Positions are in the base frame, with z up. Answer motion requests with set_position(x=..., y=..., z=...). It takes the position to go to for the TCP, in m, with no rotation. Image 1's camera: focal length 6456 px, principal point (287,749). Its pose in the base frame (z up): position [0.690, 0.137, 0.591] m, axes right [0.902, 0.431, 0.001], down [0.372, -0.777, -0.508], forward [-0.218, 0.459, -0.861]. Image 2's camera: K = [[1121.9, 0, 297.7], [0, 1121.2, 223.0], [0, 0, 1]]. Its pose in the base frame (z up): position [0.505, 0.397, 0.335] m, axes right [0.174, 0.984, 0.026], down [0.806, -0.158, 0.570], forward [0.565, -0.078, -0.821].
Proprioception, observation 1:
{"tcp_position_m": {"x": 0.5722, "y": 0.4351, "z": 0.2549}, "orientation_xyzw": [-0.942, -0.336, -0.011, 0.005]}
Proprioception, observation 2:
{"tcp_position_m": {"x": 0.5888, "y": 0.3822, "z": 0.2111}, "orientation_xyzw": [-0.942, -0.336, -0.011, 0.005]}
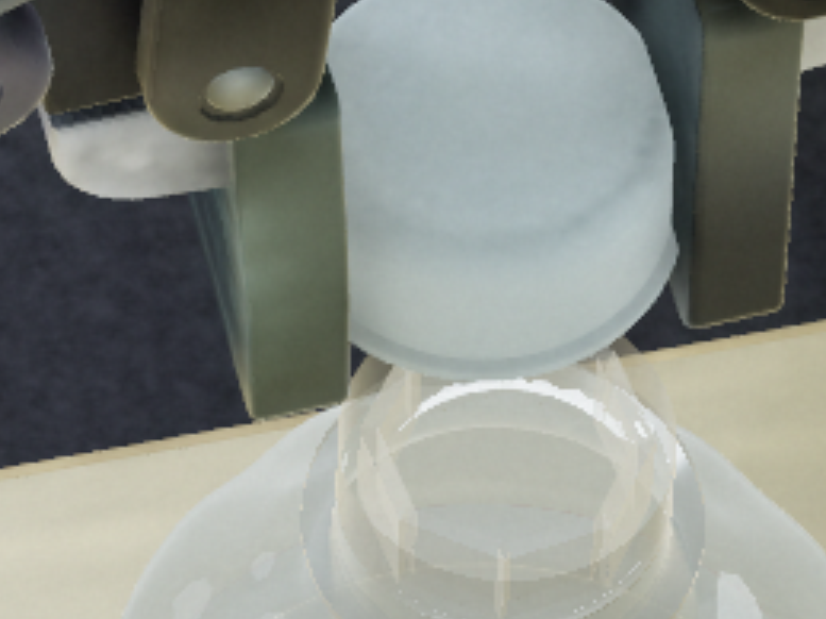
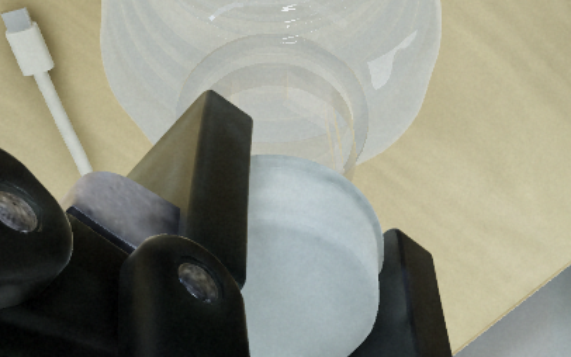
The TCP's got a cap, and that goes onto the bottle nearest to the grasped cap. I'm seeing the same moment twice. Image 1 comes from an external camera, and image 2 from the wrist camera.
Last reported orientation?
[-0.942, -0.336, -0.011, 0.005]
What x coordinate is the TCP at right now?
0.5888
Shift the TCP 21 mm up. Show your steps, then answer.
Now at {"x": 0.5888, "y": 0.3822, "z": 0.2111}
Move by {"x": 0.0000, "y": 0.0000, "z": 0.0210}
x: 0.5888 + 0.0000 = 0.5888
y: 0.3822 + 0.0000 = 0.3822
z: 0.2111 + 0.0210 = 0.2321
Answer: set_position(x=0.5888, y=0.3822, z=0.2321)
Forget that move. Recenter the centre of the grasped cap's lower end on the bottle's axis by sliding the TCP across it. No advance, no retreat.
set_position(x=0.5919, y=0.3820, z=0.2111)
